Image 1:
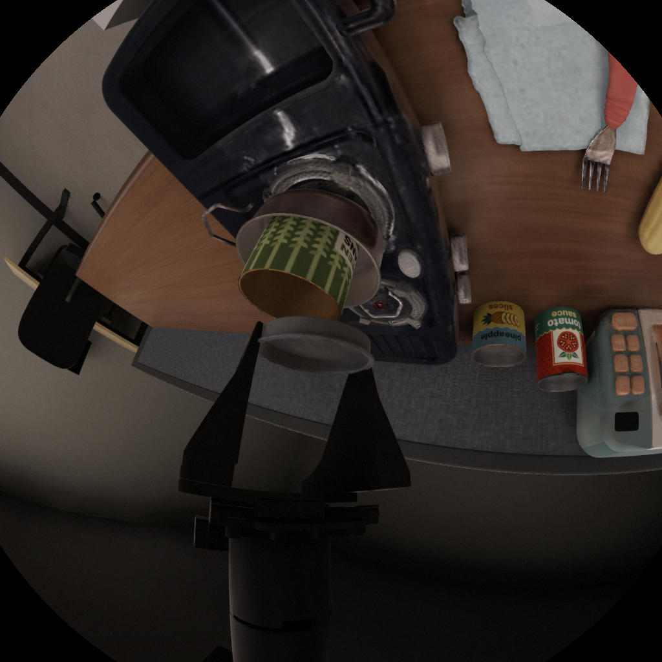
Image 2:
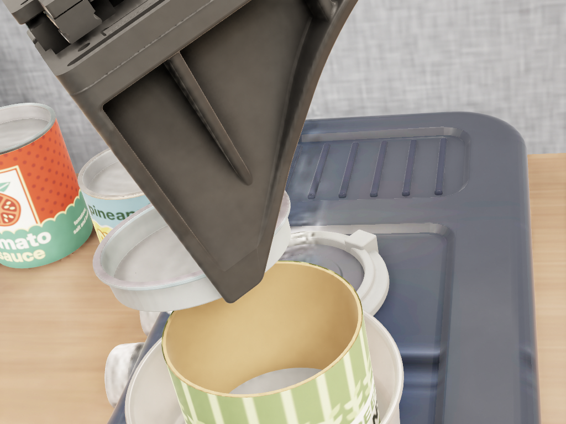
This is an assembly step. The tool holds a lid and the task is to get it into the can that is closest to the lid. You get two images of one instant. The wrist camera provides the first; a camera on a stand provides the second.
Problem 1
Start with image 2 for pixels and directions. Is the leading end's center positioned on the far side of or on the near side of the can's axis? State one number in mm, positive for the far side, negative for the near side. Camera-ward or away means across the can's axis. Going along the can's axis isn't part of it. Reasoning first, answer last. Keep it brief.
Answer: Image 2: leading end at (201, 257), can at (261, 322)
Image 1: leading end at (315, 339), can at (288, 302)
Let g be the gap along the axis, d the offset away from image 2's camera, and s the offset to the right in image 2
s ≈ -12.8 mm
In image 2 it looks 24.4 mm out along the axis: 0.77 g + 0.64 d + 0.02 s = 24.4
In image 1 it looks 21.0 mm across the axis (right is positive): 0.93 d - 0.37 s = 21.0
Solving: g = 17.5 mm, d = 17.5 mm
Answer: 17.5
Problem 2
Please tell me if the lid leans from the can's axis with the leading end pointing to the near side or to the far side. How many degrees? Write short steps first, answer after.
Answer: If it were straight, the lid would be seen about 56° from end-on
It's seen about 64° from end-on
Its back end leans 64 - 56 = 8° to the far side, so its leading end points to the near side
Answer: Near side, 8°
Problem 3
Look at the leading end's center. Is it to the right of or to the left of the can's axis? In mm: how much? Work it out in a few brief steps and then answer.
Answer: Leading end at (201, 257), can at (261, 322)
Gap along the axis ≈ 17.5 mm
Pushed straight in, it lands at (213, 299)
Its miss has a component of 40.6 px left
Scale that way ≈ 3.16 px/mm
Offset = 40.6 / 3.16 = 12.8 mm
Answer: Left, 12.8 mm
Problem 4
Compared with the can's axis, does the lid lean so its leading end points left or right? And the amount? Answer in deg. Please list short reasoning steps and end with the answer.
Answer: Leading end at (201, 257)
10 mm back along its center line: (191, 230)
If it were straight, that would be at (194, 231)
The difference has a component of 3.0 px left
At about 3.25 px/mm, that's 3.0 / 3.25 = 0.9 mm
Its back end leans asin(0.9 / 10) = 5° that way, so its leading end points right
Answer: Right, 5°
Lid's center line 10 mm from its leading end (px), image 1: (313, 357)
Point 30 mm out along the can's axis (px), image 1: (270, 349)
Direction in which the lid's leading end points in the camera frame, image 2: [0.28, 0.86, 0.43]
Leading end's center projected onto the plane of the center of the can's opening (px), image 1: (324, 312)
